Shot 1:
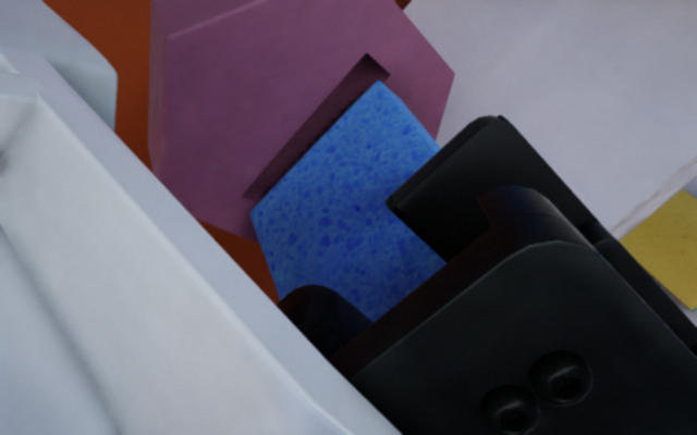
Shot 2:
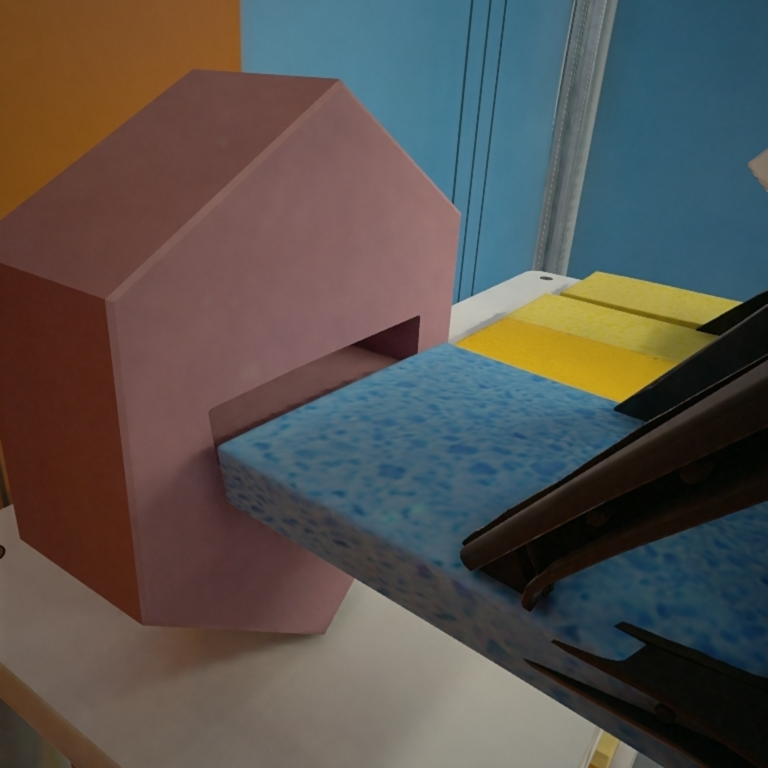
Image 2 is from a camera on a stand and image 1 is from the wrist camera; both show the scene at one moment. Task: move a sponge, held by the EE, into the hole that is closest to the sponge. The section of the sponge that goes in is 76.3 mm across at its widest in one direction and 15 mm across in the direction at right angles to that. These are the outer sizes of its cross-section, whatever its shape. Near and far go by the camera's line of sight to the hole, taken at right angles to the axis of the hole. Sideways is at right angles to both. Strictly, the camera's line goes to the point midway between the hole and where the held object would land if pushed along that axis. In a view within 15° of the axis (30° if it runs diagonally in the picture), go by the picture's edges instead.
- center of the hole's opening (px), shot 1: (313, 137)
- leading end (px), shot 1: (319, 156)
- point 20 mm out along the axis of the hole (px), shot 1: (330, 165)
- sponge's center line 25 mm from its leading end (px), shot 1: (341, 197)
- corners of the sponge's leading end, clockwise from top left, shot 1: (375, 77), (397, 97), (274, 221), (248, 210)
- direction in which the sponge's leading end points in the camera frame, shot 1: [-0.36, -0.69, 0.63]
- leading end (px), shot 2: (345, 409)
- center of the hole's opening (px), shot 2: (333, 382)
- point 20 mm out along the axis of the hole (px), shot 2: (403, 406)
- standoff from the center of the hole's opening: 7 mm
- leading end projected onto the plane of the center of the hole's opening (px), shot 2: (323, 401)
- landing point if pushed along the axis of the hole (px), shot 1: (314, 147)
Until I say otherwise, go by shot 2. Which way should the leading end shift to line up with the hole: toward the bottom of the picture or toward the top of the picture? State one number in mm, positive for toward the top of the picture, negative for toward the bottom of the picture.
5
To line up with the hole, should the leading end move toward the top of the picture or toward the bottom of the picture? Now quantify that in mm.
up, 5 mm
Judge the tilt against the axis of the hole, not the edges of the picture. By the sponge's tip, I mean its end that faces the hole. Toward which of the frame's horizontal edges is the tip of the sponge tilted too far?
Toward the top edge
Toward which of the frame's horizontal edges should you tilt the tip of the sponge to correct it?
Toward the bottom edge
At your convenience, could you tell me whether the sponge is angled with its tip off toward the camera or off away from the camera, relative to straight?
Away
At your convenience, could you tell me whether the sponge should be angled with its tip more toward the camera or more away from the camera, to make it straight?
Toward
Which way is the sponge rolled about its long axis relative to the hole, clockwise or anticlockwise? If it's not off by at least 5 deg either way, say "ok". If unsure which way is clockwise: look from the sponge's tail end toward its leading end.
ok
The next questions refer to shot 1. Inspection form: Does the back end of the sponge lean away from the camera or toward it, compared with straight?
The back end leans 2.4° away from the camera.
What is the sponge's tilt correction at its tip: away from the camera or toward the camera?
The tip needs 2.4° away from the camera.
